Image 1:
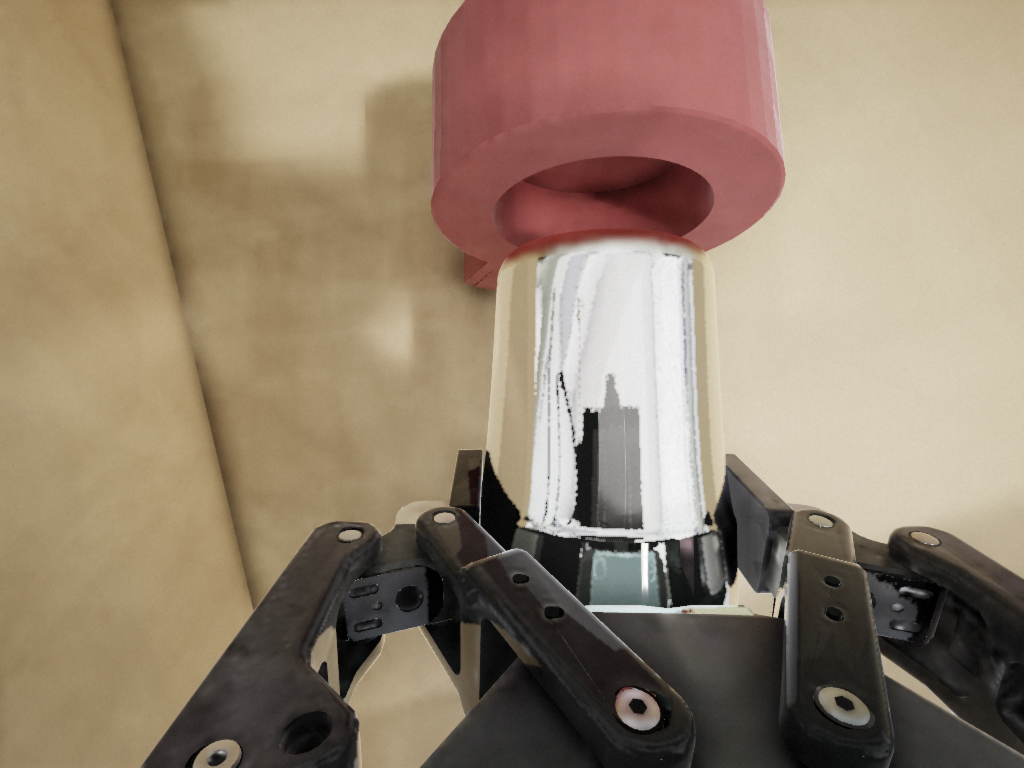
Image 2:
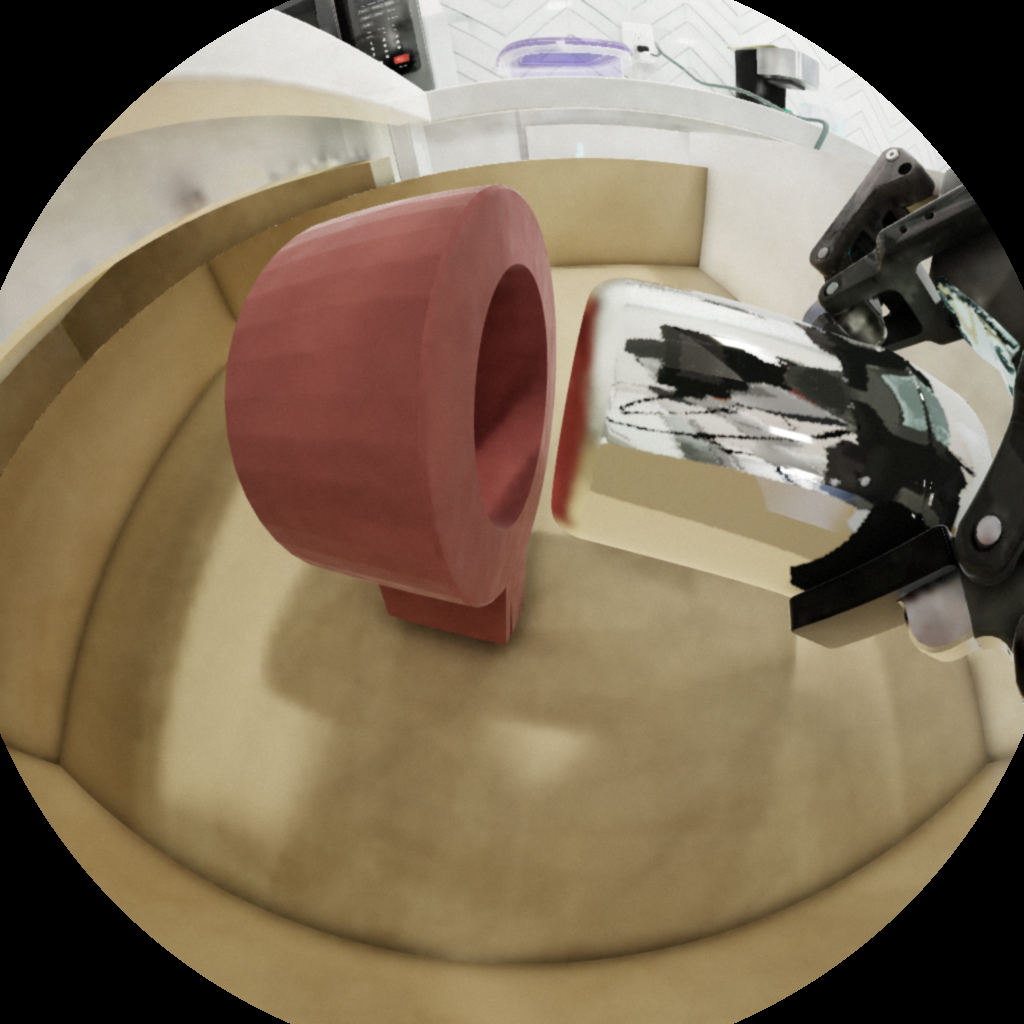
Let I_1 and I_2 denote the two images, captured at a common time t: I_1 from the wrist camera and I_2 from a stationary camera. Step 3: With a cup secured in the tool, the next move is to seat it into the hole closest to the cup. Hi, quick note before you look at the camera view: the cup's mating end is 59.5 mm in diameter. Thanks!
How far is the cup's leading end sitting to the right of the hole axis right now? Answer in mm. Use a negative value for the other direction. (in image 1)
0.3
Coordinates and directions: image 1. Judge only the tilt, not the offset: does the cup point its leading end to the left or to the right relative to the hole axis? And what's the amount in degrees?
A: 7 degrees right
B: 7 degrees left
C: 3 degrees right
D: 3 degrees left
C
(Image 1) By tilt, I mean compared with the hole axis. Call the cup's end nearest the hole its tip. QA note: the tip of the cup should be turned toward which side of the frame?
Left
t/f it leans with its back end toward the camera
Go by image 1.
false
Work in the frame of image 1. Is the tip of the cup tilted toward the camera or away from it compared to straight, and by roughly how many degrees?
Toward the camera, 6°
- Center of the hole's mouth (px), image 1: [599, 217]
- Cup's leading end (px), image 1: [602, 257]
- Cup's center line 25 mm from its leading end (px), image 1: [602, 347]
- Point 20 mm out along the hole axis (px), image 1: [602, 285]
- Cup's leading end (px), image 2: [574, 402]
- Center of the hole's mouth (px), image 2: [522, 397]
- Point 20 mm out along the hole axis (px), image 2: [610, 405]
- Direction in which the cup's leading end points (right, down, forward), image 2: [-0.96, -0.21, 0.16]
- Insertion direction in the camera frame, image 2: [-0.96, -0.14, 0.24]
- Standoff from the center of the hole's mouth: 11.8 mm
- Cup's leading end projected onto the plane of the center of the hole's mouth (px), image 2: [522, 397]
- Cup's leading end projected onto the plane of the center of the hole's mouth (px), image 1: [600, 218]
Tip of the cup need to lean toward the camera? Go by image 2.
No
